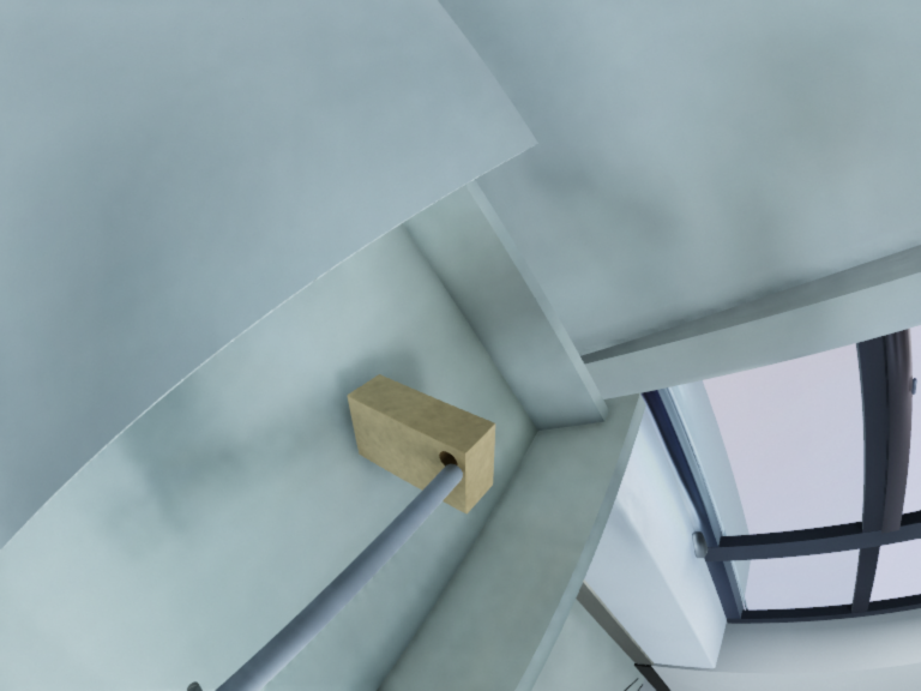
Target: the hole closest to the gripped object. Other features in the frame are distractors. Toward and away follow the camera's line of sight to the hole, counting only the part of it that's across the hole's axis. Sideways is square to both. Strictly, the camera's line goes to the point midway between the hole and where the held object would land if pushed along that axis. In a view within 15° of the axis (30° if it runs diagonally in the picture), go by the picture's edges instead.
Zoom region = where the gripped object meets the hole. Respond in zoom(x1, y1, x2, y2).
zoom(370, 420, 490, 540)
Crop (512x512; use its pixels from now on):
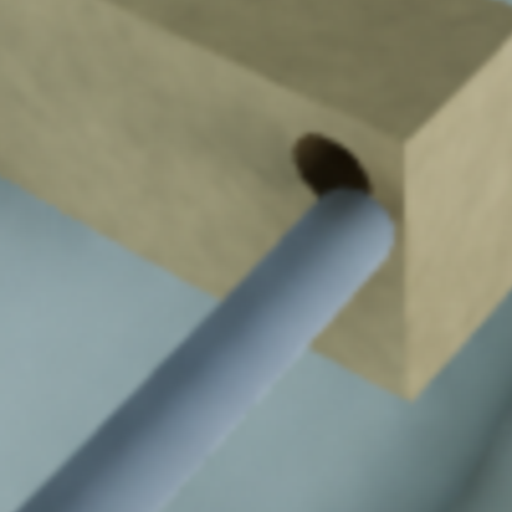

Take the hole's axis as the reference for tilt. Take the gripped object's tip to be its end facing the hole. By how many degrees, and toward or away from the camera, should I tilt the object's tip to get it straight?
5 degrees, toward the camera.

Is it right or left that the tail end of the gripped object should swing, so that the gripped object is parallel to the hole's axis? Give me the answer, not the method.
Left

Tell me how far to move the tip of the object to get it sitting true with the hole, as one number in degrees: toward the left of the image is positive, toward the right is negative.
-2°

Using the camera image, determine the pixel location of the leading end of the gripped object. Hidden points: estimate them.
(362, 216)

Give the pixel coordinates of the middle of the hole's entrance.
(332, 173)

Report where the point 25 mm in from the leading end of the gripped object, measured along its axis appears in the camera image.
(252, 337)

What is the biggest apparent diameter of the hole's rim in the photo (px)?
98

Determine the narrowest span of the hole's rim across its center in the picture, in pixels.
55

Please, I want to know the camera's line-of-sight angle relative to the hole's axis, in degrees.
56

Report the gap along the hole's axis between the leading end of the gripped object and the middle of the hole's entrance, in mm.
1.7

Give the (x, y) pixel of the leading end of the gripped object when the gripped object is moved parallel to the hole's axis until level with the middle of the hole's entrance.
(369, 209)

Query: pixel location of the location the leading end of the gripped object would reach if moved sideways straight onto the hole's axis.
(324, 180)
